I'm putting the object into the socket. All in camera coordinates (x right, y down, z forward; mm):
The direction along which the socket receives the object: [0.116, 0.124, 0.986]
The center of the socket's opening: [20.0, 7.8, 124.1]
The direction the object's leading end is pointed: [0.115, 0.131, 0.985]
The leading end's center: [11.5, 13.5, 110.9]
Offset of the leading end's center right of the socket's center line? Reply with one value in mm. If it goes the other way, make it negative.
-7
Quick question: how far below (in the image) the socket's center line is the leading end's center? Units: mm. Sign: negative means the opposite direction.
7
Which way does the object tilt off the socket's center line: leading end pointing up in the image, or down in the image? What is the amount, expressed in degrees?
0°
